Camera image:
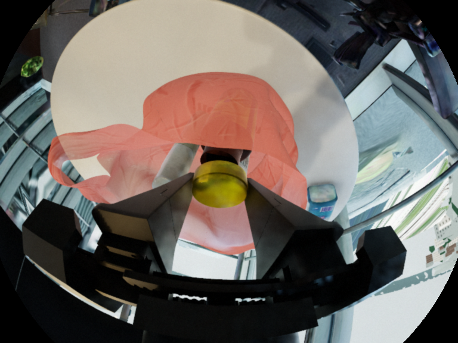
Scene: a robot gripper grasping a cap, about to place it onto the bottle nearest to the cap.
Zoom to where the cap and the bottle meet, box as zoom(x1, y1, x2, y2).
zoom(160, 120, 260, 220)
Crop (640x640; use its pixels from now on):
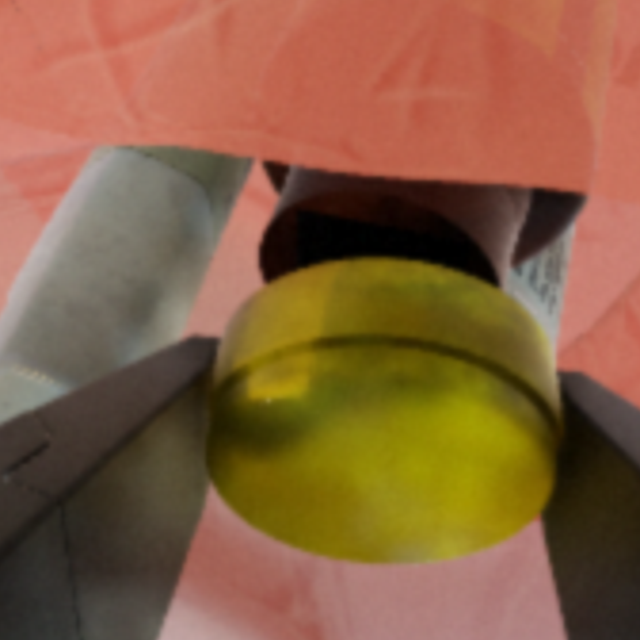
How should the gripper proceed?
Tilt the cap's back end 9° left and 2° away from the camera, pivoting on its leading end. Shift the cap 4.0 mm left. Then slide it straight on.
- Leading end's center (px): (386, 376)
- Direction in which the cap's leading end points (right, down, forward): [0.02, -0.76, 0.65]
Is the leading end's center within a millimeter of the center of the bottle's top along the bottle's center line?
No
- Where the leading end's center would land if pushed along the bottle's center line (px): (409, 293)
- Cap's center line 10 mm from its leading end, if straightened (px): (366, 447)
